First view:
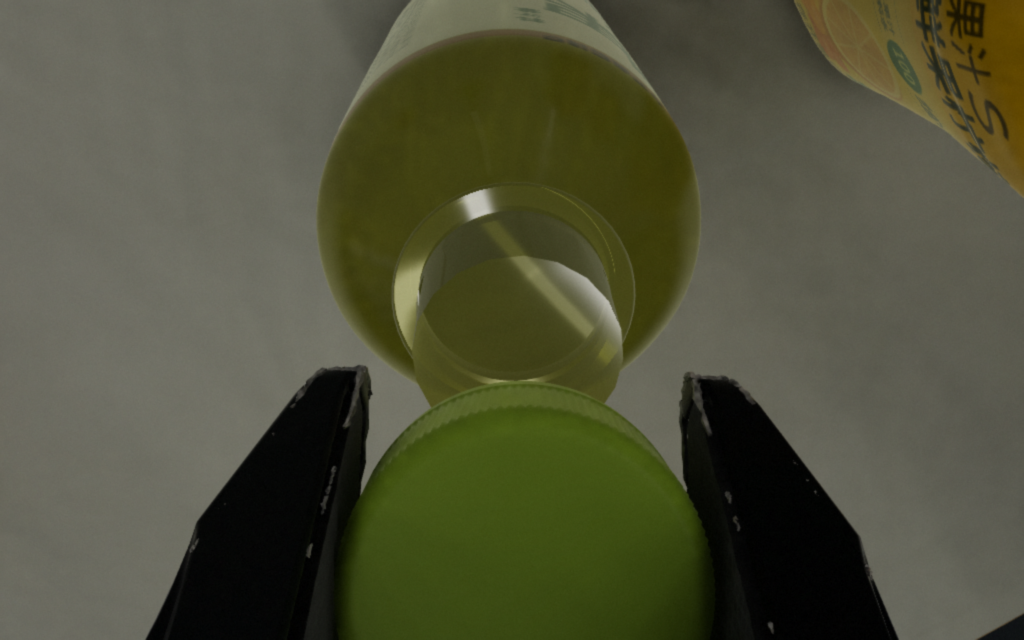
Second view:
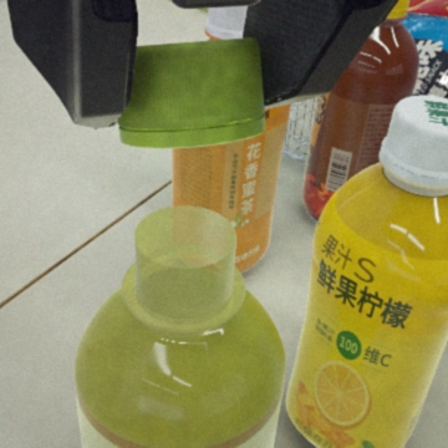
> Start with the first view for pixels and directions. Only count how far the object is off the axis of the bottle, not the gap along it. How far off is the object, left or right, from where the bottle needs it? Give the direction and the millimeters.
1 mm left

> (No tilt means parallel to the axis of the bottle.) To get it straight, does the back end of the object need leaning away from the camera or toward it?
Away from the camera

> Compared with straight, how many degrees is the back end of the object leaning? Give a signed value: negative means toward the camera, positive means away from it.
-22°

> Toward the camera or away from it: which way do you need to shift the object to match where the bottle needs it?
Toward
